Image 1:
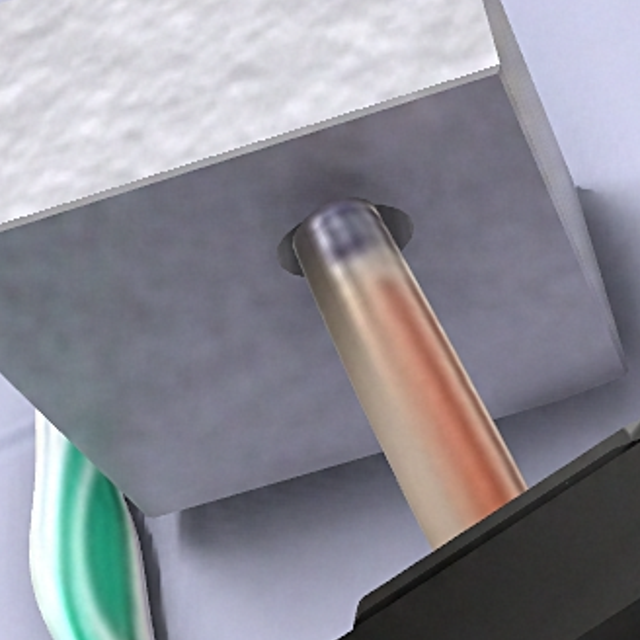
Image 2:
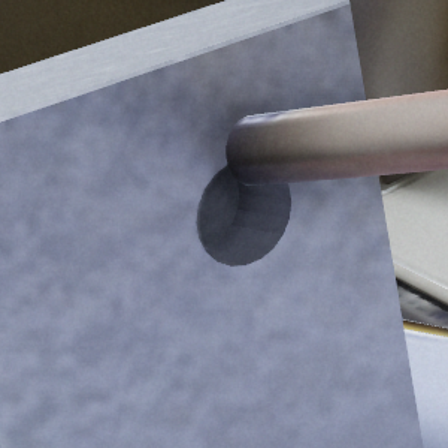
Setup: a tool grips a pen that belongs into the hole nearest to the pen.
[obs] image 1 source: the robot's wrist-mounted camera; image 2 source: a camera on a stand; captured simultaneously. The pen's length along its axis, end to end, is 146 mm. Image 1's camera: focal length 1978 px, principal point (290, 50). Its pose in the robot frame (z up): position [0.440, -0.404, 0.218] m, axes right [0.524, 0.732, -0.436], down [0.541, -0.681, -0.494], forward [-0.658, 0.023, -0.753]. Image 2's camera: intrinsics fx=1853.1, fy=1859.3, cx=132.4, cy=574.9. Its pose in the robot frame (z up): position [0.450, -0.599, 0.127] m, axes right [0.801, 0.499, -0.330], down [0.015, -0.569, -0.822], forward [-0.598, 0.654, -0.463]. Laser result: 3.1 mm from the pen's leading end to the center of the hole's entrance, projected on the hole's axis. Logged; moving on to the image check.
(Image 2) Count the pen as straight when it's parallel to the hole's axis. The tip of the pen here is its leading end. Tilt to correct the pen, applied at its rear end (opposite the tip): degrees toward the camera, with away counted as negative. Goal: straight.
10.4°

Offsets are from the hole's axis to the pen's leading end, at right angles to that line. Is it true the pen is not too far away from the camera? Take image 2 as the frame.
Yes

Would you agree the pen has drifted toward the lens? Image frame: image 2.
Yes

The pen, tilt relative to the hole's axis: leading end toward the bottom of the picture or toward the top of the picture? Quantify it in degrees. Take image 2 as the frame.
9.9° down

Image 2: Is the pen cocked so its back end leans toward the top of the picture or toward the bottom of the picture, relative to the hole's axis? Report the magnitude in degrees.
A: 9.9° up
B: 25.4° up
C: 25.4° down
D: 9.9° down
A

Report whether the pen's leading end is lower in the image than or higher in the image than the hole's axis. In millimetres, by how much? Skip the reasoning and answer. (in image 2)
7.7 mm higher

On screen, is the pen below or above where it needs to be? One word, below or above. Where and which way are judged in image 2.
above
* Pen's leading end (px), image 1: (334, 228)
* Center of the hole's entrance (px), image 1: (345, 242)
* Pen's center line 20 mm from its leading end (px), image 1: (411, 378)
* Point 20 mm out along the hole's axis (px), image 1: (379, 412)
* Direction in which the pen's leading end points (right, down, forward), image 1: [-0.34, -0.64, 0.69]
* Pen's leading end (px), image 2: (251, 151)
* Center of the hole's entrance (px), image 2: (244, 212)
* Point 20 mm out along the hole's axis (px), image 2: (336, 228)
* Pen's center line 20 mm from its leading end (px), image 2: (371, 137)
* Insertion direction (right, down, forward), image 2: [-0.50, -0.26, 0.82]
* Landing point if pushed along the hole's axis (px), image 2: (237, 149)
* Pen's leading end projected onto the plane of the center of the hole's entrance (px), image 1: (329, 203)
